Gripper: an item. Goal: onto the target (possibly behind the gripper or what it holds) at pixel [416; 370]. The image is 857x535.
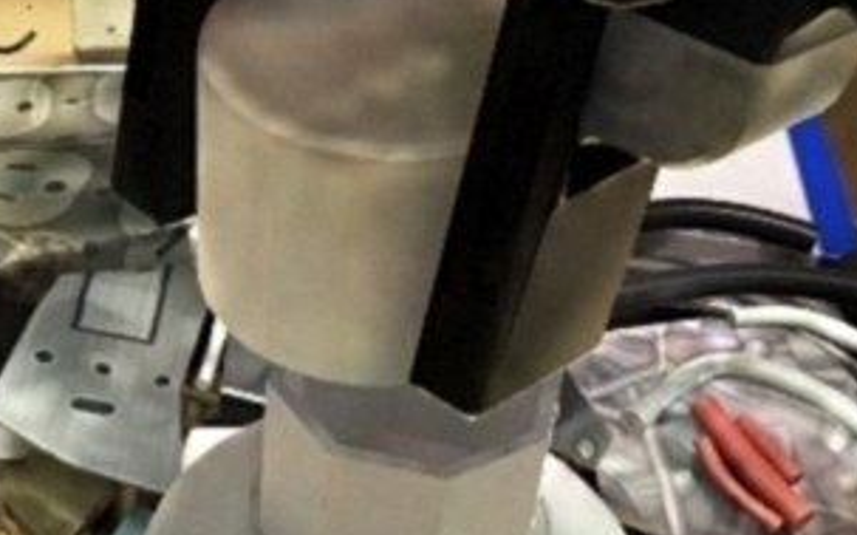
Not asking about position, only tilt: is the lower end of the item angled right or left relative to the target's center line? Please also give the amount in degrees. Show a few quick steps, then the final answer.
Lower end at (371, 269)
20 mm back along its center line: (386, 91)
If it were straight, that would be at (390, 91)
The difference has a component of 3.7 px left
At about 11.81 px/mm, that's 3.7 / 11.81 = 0.3 mm
Its tail end leans asin(0.3 / 20) = 1° that way, so its lower end points right
Final answer: Right, 1°
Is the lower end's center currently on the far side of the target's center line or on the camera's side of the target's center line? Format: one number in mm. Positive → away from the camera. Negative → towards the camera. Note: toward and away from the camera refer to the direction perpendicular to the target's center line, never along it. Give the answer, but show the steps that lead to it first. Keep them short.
Lower end at (371, 269), target at (416, 370)
Gap along the axis ≈ 4.1 mm
Pushed straight on, it lands at (368, 302)
Its miss has a component of 62.1 px away from the camera
Scale that way ≈ 7.19 px/mm
Offset = 62.1 / 7.19 = 8.6 mm
Final answer: 8.6
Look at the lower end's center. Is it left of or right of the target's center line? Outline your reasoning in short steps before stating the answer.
Lower end at (371, 269), target at (416, 370)
Gap along the axis ≈ 4.1 mm
Pushed straight on, it lands at (368, 302)
Its miss has a component of 55.6 px left
Scale that way ≈ 11.0 px/mm
Offset = 55.6 / 11.0 = 5.1 mm
Final answer: Left
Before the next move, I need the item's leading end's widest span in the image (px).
353 px
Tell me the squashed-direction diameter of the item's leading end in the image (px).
222 px
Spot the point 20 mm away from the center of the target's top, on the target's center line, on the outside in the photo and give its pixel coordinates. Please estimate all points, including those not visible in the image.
(439, 195)
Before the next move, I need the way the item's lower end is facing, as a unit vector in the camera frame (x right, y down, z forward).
[0.05, 0.76, 0.65]
